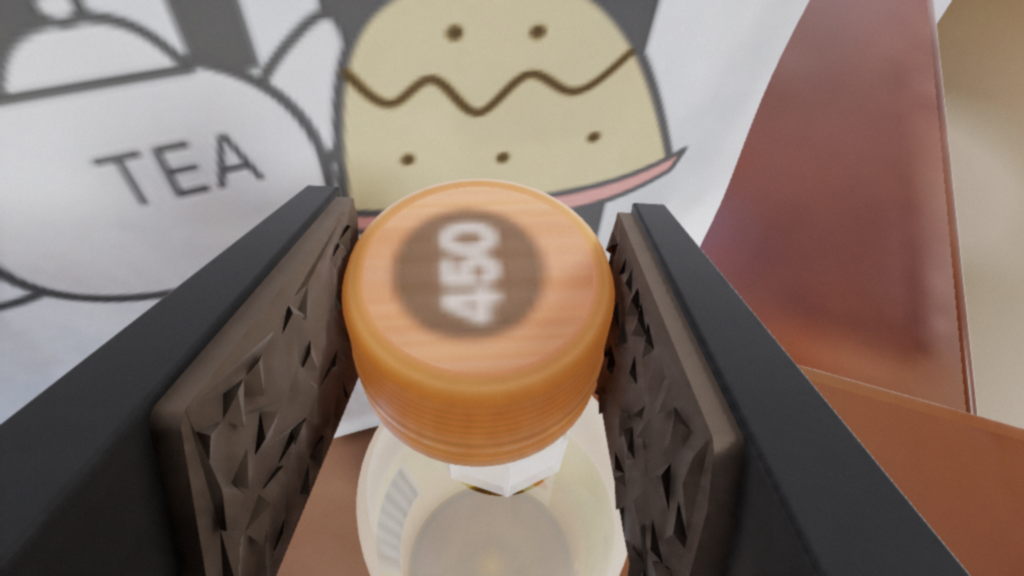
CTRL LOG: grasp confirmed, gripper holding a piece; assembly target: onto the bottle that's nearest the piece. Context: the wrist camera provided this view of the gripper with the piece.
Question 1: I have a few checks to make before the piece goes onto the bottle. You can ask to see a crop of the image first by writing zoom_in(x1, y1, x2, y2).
zoom_in(330, 156, 750, 576)
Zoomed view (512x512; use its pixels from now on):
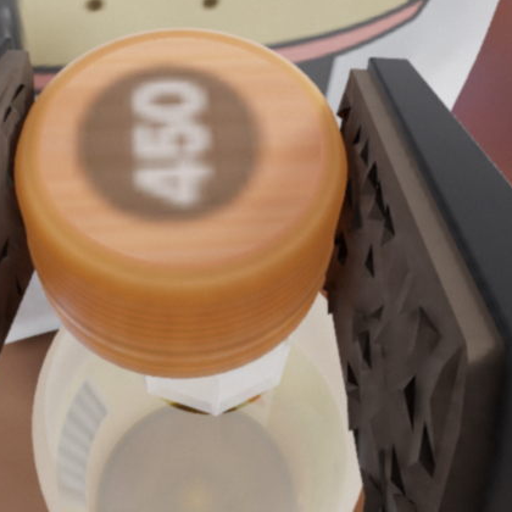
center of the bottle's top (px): [212, 283]
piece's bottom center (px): [183, 240]
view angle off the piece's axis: 29 degrees
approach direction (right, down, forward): [-0.04, 0.56, 0.83]
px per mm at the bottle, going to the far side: 6.8
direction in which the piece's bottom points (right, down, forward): [-0.04, 0.57, 0.82]
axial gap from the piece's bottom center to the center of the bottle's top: 19.9 mm
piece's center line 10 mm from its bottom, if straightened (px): [183, 192]
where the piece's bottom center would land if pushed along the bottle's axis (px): [183, 312]
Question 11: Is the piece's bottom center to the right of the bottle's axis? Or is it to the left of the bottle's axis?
left
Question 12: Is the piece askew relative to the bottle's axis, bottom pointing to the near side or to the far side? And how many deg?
1 degree to the near side
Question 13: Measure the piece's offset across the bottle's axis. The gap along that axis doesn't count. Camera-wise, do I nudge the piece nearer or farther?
farther
